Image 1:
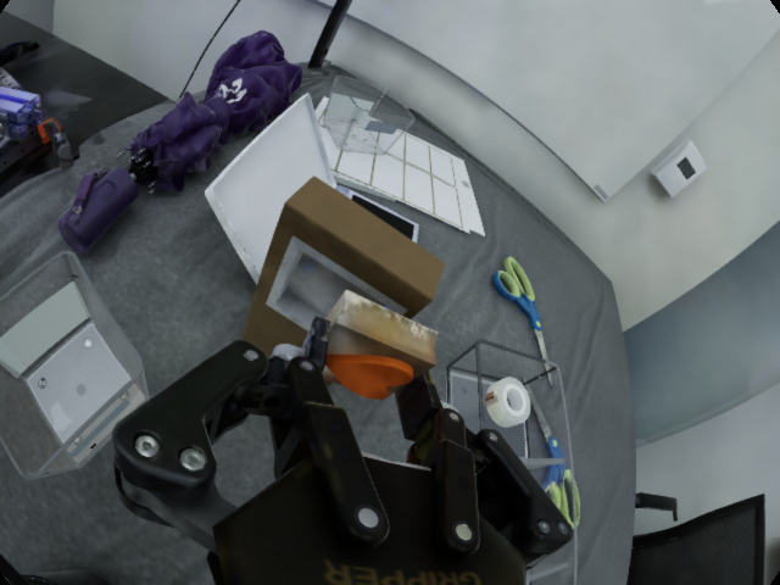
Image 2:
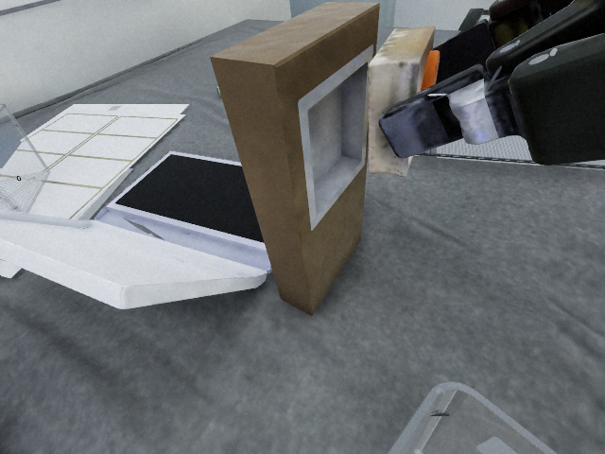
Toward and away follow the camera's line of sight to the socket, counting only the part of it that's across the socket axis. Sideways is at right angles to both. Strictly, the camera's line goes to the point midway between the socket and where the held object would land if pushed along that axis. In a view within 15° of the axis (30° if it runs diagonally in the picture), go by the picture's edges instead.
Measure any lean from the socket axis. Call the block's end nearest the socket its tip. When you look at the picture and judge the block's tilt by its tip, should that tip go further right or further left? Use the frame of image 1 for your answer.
The tip should go further right.

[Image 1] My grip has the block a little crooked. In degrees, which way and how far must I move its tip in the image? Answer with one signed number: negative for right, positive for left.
-10°

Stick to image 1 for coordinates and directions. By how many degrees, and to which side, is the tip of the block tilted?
10° to the left

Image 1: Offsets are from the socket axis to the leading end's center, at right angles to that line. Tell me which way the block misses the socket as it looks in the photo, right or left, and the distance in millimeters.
Right, 26 millimeters
